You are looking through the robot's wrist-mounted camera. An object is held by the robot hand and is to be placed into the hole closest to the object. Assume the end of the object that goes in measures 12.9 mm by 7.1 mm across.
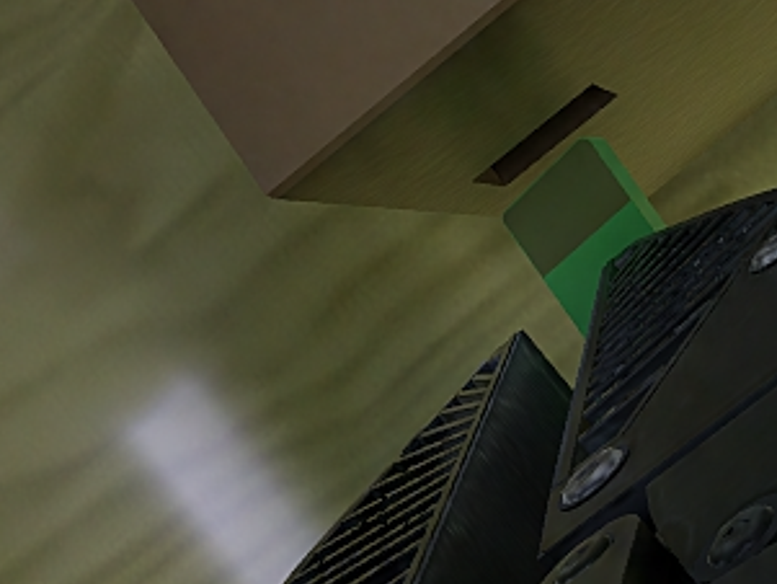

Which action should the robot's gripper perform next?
Tilt the object's back end 6 deg towards the camera, pivoting on its leading end. Move the object 1.7 mm right. Then guide it straight in.

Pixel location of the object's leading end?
(548, 166)

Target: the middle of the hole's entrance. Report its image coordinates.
(546, 137)

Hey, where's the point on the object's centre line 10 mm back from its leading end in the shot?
(602, 241)

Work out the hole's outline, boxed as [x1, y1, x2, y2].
[470, 83, 618, 186]

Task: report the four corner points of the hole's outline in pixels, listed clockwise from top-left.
(470, 181), (592, 83), (618, 95), (505, 186)

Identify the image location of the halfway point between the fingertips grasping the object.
(677, 352)

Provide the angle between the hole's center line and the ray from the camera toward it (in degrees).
75

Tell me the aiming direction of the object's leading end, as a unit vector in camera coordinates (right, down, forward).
[-0.58, -0.81, 0.06]

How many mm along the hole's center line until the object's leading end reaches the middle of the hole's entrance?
2.8 mm

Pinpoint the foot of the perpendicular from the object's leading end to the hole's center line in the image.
(562, 157)

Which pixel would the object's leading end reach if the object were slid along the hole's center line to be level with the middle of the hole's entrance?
(533, 145)
